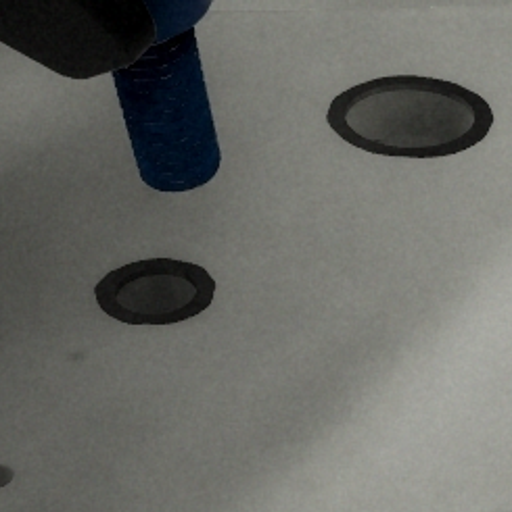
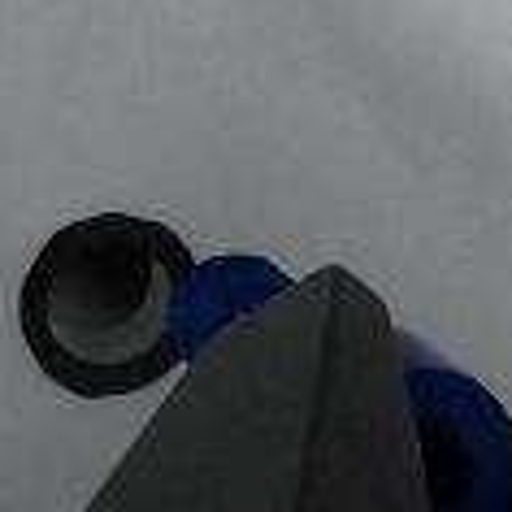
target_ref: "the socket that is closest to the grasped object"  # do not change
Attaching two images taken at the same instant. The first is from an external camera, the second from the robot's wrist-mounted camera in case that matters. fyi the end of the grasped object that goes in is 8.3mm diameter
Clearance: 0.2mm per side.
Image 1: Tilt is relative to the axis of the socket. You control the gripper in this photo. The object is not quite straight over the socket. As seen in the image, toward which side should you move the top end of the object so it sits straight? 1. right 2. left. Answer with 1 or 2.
1

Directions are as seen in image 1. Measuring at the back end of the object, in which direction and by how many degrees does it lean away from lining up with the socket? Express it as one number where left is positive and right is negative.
+5°

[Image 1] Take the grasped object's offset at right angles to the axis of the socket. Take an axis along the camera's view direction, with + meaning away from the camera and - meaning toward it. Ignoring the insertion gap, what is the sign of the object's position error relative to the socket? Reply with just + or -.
-

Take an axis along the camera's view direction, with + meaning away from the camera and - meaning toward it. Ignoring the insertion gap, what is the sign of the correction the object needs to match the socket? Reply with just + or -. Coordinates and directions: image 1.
+

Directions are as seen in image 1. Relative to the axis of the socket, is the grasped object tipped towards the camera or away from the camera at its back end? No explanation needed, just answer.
Towards
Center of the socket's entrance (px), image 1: (156, 290)
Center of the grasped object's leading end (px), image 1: (181, 167)
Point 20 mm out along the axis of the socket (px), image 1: (136, 132)
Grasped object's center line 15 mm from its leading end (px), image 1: (154, 50)
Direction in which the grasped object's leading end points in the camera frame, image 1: [-0.01, 0.63, 0.78]
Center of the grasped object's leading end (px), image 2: (227, 311)
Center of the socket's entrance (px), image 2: (111, 305)
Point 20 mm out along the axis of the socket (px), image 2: (157, 380)
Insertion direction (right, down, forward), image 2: [-0.18, -0.15, 0.97]
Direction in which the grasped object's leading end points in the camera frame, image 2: [-0.37, -0.24, 0.90]
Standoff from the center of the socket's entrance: 18.2 mm
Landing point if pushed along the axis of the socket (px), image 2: (179, 248)
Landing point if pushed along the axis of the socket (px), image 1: (195, 311)

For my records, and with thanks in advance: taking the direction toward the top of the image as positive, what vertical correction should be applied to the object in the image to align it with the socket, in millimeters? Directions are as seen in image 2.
-3.8 mm

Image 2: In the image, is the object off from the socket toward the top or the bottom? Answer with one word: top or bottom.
top
